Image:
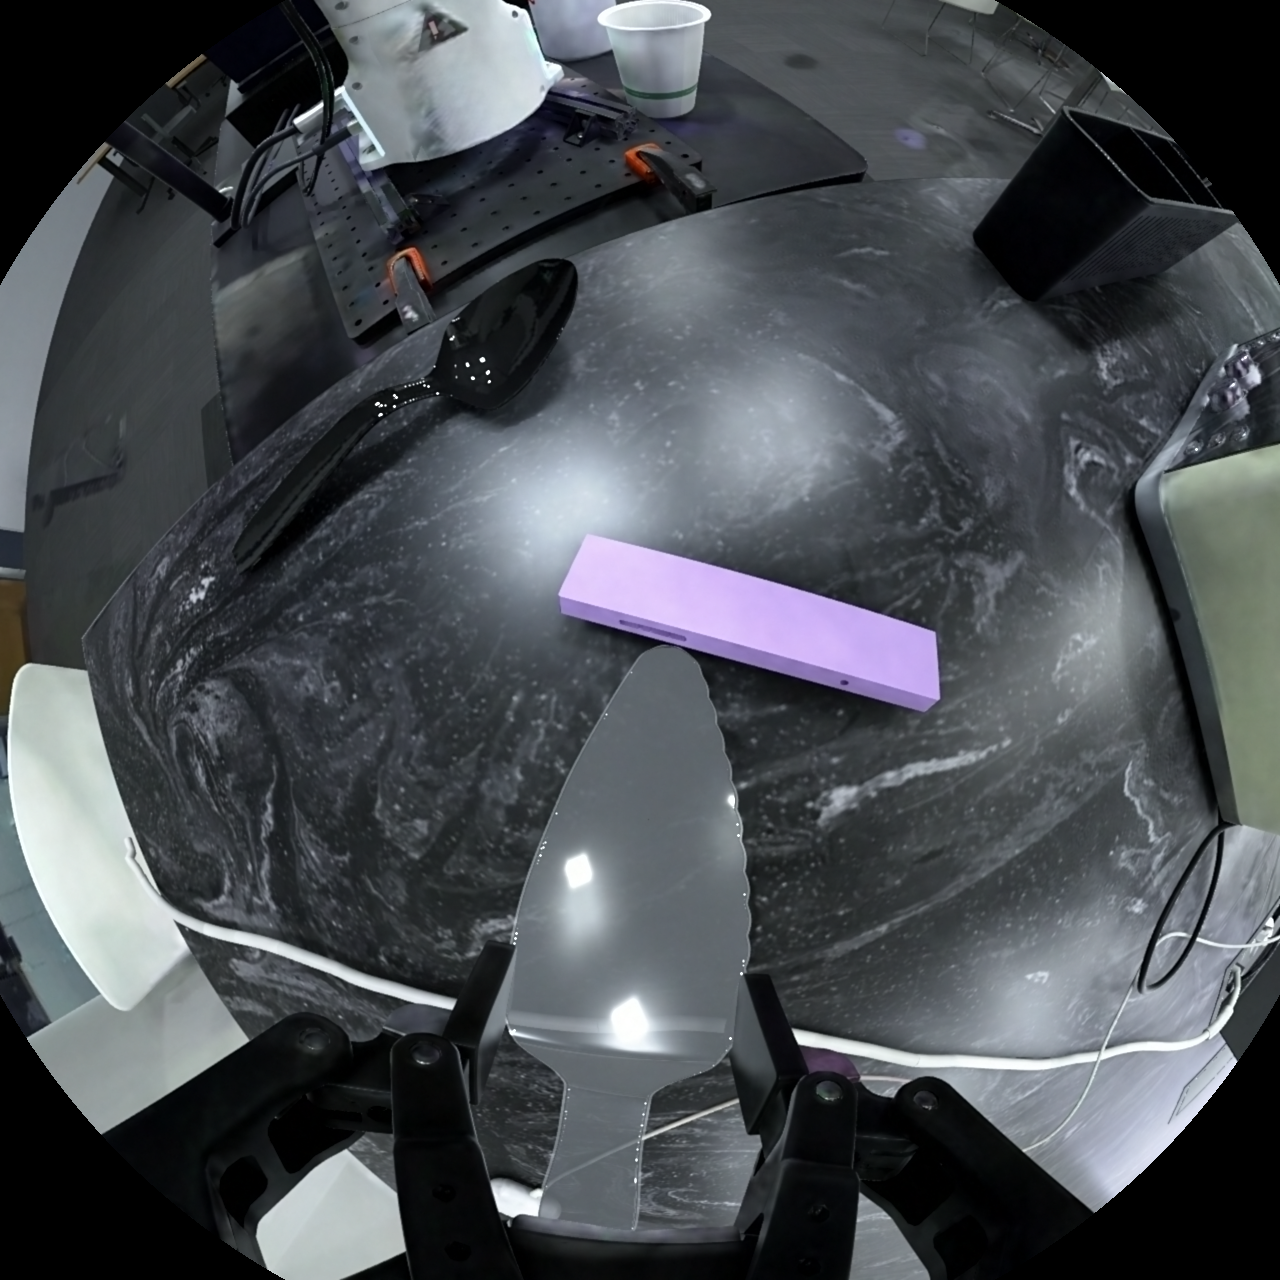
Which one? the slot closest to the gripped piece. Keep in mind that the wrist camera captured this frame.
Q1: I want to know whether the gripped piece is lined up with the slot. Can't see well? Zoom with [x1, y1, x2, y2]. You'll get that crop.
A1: [490, 550, 780, 840]
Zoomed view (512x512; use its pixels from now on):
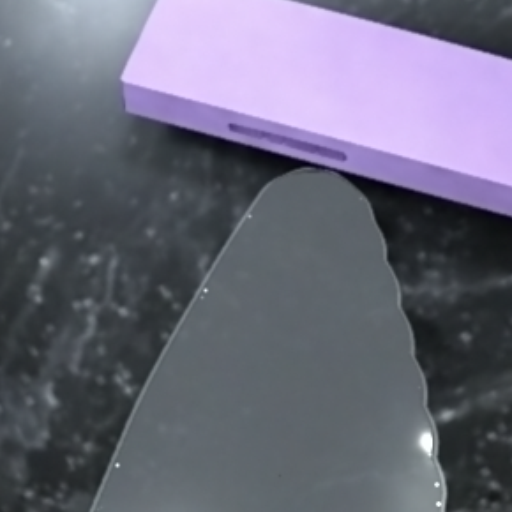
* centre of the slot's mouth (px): (286, 141)
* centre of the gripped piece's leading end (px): (319, 167)
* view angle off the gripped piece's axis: 57°
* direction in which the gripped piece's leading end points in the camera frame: [0.13, -0.83, 0.55]
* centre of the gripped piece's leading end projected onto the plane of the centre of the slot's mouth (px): (327, 141)
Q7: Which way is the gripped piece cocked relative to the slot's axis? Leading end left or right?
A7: left
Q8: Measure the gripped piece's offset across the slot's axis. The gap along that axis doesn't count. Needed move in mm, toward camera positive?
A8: -4.1 mm
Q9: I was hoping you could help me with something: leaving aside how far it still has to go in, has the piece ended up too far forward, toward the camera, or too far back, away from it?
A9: forward
